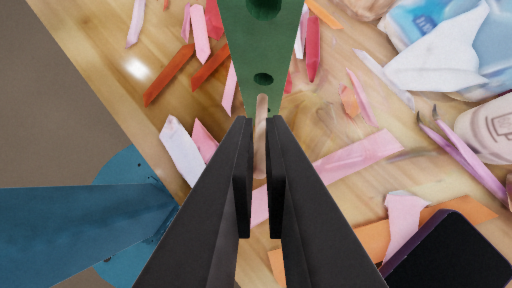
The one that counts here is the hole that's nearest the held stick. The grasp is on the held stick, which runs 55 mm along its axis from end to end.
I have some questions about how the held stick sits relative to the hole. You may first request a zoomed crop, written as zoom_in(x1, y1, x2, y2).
zoom_in(220, 60, 320, 160)
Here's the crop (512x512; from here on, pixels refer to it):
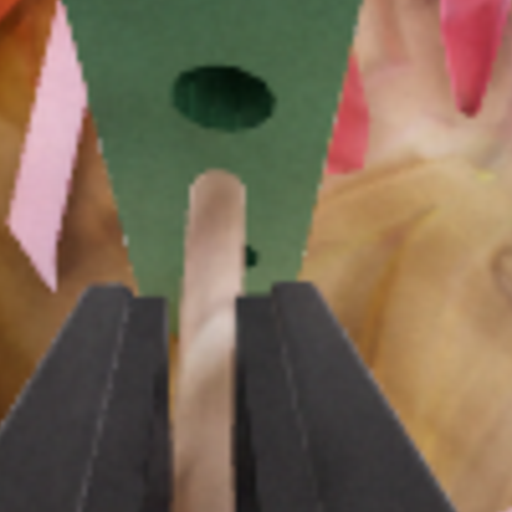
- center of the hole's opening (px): (222,100)
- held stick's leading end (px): (217,190)
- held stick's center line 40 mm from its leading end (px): (205,455)
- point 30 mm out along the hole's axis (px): (188,333)
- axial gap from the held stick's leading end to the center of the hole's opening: 8.4 mm
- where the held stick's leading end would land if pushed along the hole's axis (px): (225,130)
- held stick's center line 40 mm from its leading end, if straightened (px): (172,501)
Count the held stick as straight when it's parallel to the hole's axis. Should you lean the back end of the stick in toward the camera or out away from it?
away
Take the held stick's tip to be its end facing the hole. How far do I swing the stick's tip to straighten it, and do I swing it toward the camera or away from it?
22.6°, toward the camera
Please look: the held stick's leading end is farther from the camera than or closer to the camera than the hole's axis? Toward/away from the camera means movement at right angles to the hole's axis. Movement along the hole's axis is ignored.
farther
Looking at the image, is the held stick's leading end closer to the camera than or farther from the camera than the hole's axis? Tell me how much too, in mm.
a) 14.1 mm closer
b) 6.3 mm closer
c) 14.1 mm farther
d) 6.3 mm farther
d
